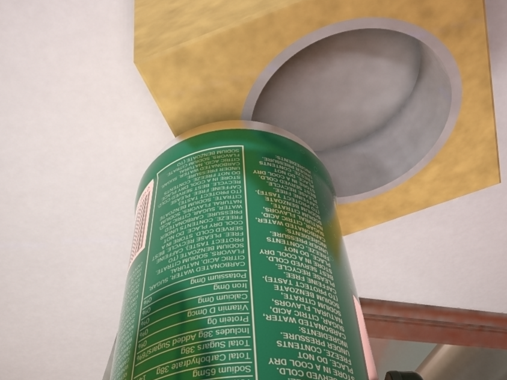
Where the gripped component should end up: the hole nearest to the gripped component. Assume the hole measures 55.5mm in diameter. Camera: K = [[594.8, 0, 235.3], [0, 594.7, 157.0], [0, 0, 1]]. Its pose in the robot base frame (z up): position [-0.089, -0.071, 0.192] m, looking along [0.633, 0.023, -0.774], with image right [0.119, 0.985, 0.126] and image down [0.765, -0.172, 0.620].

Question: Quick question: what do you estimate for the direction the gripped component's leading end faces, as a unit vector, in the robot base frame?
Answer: [-0.02, 0.10, -0.99]

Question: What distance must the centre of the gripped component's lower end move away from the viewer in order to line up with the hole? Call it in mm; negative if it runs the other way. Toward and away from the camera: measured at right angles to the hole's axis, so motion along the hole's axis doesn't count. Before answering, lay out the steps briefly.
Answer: Leading end at [235, 191], hole at [351, 121]
Gap along the axis ≈ 3.2 mm
Pushed straight in, it lands at [234, 183]
Its miss has a component of 23.2 px away from the viewer
Scale that way ≈ 2.73 px/mm
Offset = 23.2 / 2.73 = 8.5 mm
Answer: -8.5

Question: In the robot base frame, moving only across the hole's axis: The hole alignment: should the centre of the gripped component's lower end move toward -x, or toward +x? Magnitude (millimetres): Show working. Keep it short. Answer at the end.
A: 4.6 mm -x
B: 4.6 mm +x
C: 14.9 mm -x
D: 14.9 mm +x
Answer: Move to the right ≈ 36.3 mm, along [-0.18, 0.98, 0.00]
Move away from the viewer ≈ -8.5 mm, along [0.98, 0.18, 0.00]
x: 36.3 × -0.18 + -8.5 × 0.98 = -14.9 mm
Answer: C

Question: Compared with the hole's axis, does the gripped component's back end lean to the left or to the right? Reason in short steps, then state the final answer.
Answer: Leading end at [235, 191]
50 mm back along its center line: [241, 350]
If it were straight, that would be at [264, 344]
The difference has a component of 23.9 px to the left
At about 4.54 px/mm, that's 23.9 / 4.54 = 5.3 mm
Its back end leans asin(5.3 / 50) = 6° that way, so its leading end points to the right
Answer: left

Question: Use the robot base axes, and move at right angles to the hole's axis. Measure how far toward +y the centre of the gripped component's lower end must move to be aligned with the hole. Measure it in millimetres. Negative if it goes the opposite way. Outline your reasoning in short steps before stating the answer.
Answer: Move to the right ≈ 36.3 mm, along [-0.18, 0.98, 0.00]
Move away from the viewer ≈ -8.5 mm, along [0.98, 0.18, 0.00]
y: 36.3 × 0.98 + -8.5 × 0.18 = 34.0 mm
Answer: 34.0

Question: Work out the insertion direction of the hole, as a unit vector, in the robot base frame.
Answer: [0.00, 0.00, -1.00]

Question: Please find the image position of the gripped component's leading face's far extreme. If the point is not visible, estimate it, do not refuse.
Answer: [259, 248]

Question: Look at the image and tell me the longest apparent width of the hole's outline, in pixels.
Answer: 210 px

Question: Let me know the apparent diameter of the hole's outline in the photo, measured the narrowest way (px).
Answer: 158 px

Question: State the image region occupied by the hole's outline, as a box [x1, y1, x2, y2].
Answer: [250, 28, 451, 197]
